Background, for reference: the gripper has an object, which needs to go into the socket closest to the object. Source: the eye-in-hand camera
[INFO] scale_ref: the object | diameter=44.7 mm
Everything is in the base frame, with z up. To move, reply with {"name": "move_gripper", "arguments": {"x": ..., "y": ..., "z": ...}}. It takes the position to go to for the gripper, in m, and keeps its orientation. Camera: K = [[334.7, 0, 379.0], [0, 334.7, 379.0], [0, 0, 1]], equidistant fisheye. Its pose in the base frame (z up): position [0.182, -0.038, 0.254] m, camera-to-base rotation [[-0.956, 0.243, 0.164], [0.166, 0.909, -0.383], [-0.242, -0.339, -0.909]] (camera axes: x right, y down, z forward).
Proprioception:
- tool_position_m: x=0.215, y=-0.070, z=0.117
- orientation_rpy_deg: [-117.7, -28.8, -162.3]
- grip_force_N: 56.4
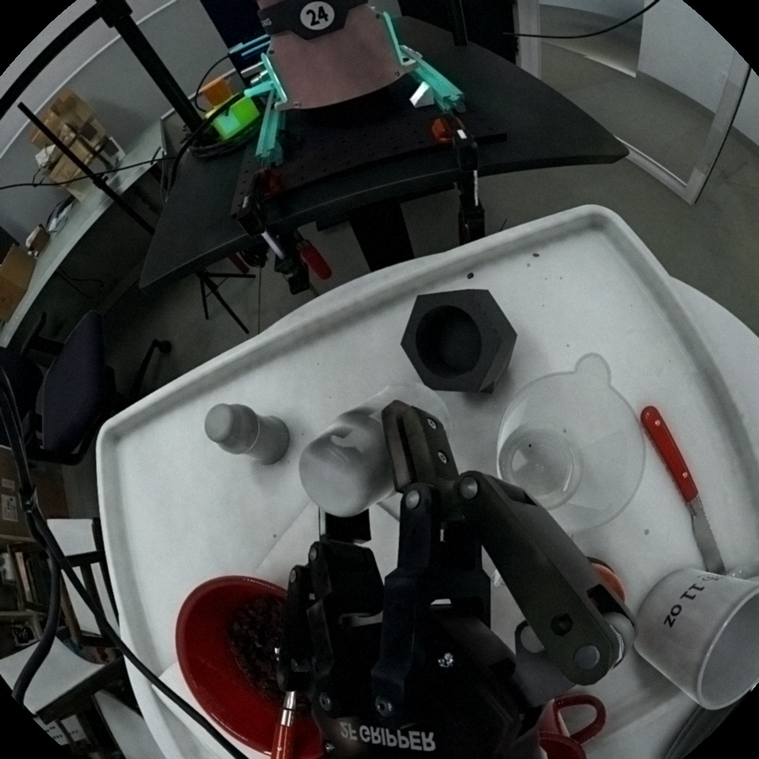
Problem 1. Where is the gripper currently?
x=0.215, y=-0.070, z=0.117

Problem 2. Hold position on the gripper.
{"name": "move_gripper", "arguments": {"x": 0.215, "y": -0.070, "z": 0.117}}

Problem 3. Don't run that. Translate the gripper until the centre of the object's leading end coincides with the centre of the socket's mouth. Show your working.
Now at x=0.215, y=-0.070, z=0.117
Move by x=-0.030, y=-0.048, z=-0.018
x: 0.215 - 0.030 = 0.185
y: -0.070 - 0.048 = -0.118
z: 0.117 - 0.018 = 0.099
Final answer: {"name": "move_gripper", "arguments": {"x": 0.185, "y": -0.118, "z": 0.099}}
